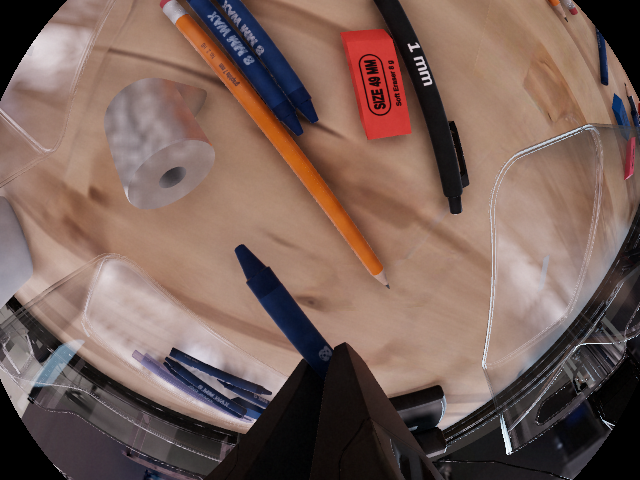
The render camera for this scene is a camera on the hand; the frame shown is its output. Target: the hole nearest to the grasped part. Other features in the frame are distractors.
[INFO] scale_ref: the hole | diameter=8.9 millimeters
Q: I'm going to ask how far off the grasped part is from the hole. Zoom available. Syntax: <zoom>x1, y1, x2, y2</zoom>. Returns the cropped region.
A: <zoom>130, 110, 350, 330</zoom>
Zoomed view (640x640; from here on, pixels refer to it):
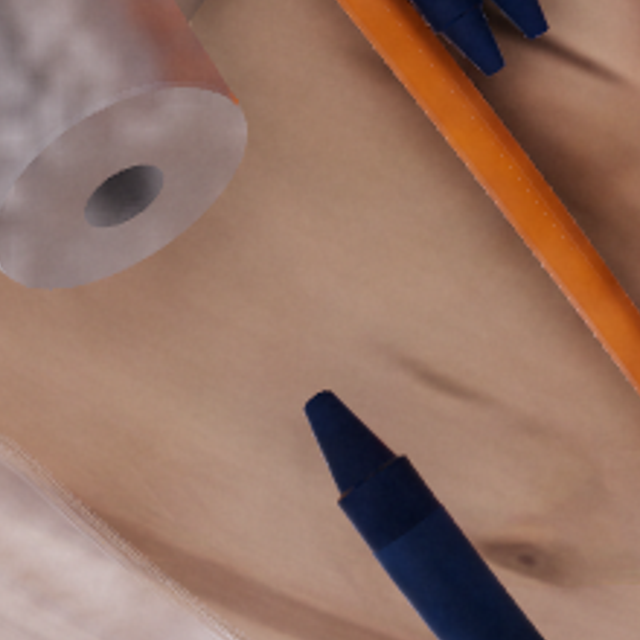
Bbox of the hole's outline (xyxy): [84, 164, 164, 227]
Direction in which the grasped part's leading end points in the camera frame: [-0.58, -0.82, -0.02]
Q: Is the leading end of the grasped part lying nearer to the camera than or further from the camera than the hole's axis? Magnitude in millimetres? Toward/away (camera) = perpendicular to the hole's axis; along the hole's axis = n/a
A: Further, 4.4 mm
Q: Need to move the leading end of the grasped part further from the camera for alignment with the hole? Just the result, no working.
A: No
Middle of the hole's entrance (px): (124, 196)
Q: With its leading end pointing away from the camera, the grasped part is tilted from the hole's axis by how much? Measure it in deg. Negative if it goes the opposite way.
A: -1.4
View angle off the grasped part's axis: 81.4°
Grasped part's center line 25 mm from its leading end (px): (469, 611)
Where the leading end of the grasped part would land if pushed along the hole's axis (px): (182, 185)
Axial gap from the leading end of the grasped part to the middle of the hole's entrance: 26.7 mm
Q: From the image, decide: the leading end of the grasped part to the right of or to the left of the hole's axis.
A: Right
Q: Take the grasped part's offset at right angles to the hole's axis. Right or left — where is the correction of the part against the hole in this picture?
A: Left
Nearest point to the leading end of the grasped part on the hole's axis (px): (259, 425)
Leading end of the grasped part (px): (315, 397)
